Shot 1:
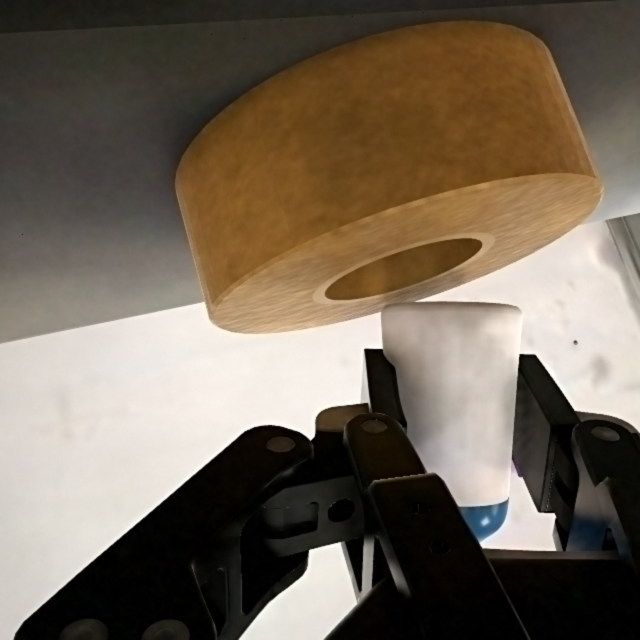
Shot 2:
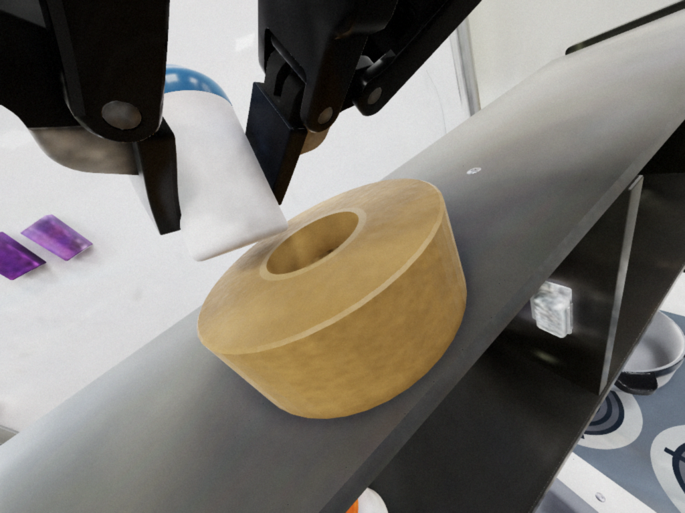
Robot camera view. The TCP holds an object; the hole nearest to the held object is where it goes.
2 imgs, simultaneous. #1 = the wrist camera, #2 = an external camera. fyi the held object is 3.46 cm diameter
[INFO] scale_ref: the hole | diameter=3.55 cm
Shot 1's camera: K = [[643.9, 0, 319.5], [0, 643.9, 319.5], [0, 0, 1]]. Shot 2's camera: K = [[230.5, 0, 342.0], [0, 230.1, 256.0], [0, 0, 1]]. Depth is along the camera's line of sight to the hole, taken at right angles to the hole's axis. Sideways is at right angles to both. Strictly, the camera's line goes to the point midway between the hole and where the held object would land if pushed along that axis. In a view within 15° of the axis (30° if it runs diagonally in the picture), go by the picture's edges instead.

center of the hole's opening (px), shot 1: (402, 271)
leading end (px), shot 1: (450, 305)
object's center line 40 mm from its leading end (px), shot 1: (447, 467)
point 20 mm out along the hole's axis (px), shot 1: (431, 359)
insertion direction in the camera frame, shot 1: [-0.28, -0.94, 0.18]
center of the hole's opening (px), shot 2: (311, 239)
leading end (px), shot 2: (245, 245)
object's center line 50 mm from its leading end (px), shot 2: (184, 106)
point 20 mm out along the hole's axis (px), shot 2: (278, 186)
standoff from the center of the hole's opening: 6.8 mm
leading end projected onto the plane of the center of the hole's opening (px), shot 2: (257, 259)
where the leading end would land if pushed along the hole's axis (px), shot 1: (441, 280)

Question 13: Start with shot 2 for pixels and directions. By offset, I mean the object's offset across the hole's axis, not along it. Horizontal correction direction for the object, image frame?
right

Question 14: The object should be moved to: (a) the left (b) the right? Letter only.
b

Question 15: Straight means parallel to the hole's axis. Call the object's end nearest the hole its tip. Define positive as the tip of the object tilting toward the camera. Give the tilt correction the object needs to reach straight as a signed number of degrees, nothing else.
-15

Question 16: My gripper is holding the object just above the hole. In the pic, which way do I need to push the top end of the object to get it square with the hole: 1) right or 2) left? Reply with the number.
2

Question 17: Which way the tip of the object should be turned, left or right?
It should be turned to the right.

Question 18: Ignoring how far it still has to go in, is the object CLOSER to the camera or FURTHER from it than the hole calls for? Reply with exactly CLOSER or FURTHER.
FURTHER

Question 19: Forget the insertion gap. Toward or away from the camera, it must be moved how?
Toward the camera

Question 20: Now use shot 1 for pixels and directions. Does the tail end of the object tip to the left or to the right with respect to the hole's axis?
left

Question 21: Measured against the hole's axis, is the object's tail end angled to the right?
no

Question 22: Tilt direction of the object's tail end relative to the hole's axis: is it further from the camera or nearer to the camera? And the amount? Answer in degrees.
further, 5 degrees

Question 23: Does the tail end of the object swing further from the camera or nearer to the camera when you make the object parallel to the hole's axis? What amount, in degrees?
nearer, 5 degrees
